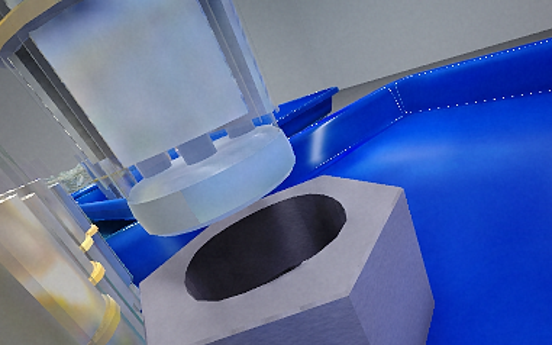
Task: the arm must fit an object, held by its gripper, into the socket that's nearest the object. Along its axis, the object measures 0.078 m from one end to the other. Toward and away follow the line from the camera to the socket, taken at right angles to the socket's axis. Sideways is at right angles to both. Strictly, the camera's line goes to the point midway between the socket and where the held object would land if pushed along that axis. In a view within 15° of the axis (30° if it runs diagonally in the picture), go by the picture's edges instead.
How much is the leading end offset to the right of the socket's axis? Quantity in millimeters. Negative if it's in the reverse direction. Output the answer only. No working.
-3.0
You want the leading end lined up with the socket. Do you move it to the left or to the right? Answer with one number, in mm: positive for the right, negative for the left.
3.0
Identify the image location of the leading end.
(225, 193)
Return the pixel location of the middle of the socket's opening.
(264, 237)
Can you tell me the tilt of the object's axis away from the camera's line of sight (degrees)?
77
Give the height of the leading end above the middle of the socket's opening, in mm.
13.7
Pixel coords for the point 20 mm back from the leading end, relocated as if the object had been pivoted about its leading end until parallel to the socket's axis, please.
(177, 107)
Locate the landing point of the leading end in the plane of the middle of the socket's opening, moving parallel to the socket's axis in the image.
(252, 241)
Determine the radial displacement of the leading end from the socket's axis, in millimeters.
3.2
